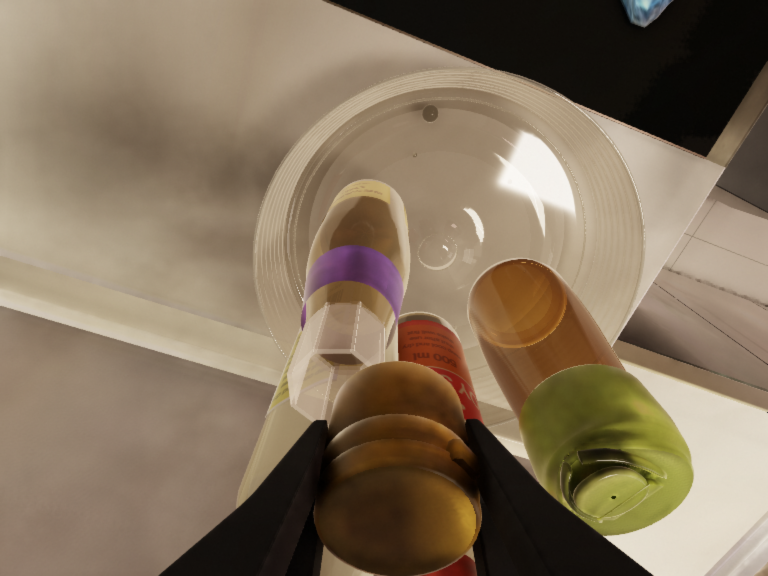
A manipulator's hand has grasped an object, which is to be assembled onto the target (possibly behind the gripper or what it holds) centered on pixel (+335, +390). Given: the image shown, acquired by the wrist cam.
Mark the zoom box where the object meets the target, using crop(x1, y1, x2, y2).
crop(220, 206, 590, 576)
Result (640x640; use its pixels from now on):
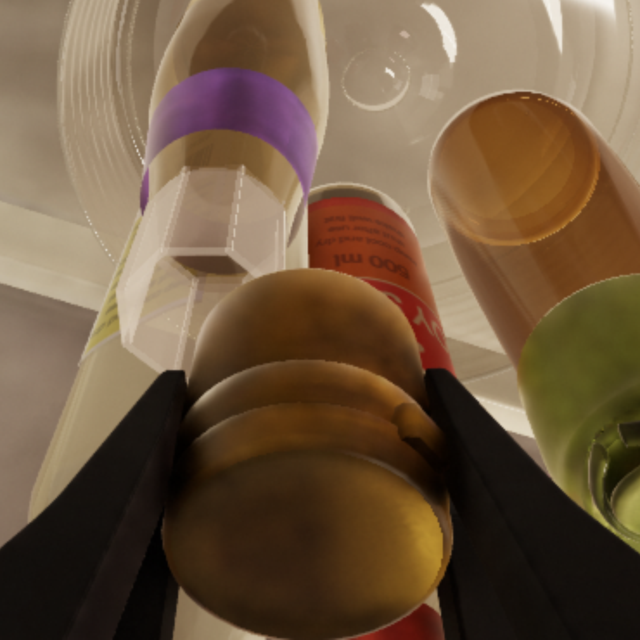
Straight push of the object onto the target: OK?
Not yet. Move the object 17.1 mm left. Then guide it straight on.
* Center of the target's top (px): (200, 318)
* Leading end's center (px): (306, 359)
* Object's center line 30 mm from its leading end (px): (306, 529)
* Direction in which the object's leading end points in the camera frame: [0.03, -0.41, 0.91]
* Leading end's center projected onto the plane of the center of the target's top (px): (305, 327)
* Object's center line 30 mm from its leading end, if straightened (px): (309, 527)
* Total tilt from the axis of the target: 1°
